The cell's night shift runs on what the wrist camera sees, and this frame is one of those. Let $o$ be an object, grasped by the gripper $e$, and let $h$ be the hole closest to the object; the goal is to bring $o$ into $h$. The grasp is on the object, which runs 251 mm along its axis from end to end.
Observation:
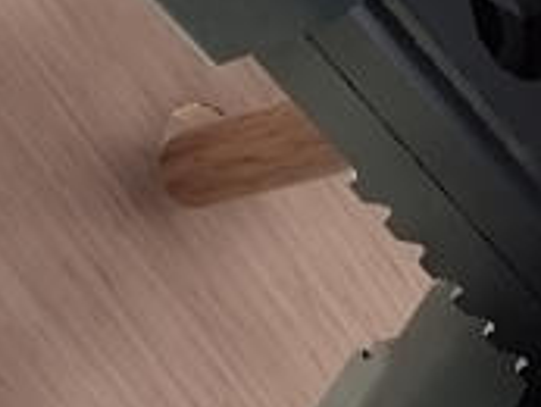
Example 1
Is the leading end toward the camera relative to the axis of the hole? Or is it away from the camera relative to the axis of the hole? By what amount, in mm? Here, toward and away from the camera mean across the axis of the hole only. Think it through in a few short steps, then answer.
Leading end at (192, 170), hole at (201, 143)
Gap along the axis ≈ 8.3 mm
Pushed straight in, it lands at (163, 178)
Its miss has a component of 45.9 px toward the camera
Scale that way ≈ 5.58 px/mm
Offset = 45.9 / 5.58 = 8.2 mm
Answer: toward, 8.2 mm

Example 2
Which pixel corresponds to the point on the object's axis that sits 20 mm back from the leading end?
(264, 150)

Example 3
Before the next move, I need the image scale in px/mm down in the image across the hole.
6.5

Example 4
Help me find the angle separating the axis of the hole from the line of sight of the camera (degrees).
33°

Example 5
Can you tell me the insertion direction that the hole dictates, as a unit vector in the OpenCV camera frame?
[-0.61, 0.16, 0.77]

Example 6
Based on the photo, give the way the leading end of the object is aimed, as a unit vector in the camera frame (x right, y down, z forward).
[-0.60, 0.15, 0.79]

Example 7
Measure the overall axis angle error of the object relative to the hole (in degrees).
1°
